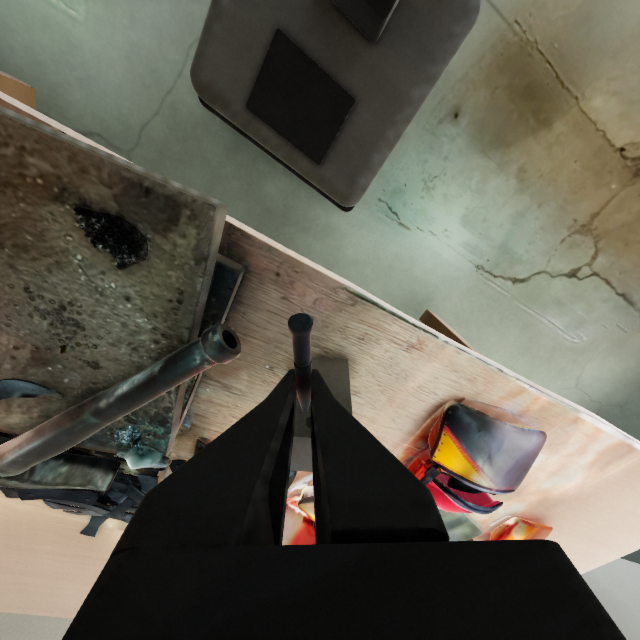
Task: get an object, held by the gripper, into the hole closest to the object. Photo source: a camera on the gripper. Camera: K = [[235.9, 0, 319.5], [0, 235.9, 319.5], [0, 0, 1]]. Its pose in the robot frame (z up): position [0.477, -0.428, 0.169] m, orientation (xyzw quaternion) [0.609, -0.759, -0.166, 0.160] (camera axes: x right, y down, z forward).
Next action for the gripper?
Swing the object's tail end 19.9 deg away from the camera, pivoting on its leading end. Move the object 0.43 cm right. Then push it straight in.

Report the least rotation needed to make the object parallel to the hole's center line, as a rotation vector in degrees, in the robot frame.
[5, 19, -1]

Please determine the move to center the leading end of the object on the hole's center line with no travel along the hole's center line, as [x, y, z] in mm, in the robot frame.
[-1.0, -4.2, -0.2]

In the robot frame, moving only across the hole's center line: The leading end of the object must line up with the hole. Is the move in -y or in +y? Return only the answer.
-y

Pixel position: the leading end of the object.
(305, 410)

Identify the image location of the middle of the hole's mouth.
(312, 421)

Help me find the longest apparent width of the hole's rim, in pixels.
15 px

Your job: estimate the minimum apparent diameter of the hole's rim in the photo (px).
12 px

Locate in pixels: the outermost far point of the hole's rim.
(312, 415)

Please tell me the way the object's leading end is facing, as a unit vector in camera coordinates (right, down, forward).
[-0.02, 0.69, 0.72]

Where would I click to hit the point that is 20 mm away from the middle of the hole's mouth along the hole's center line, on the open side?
(312, 397)

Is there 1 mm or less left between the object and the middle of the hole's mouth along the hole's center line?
no

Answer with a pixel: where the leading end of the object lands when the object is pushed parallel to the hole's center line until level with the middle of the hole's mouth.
(305, 422)
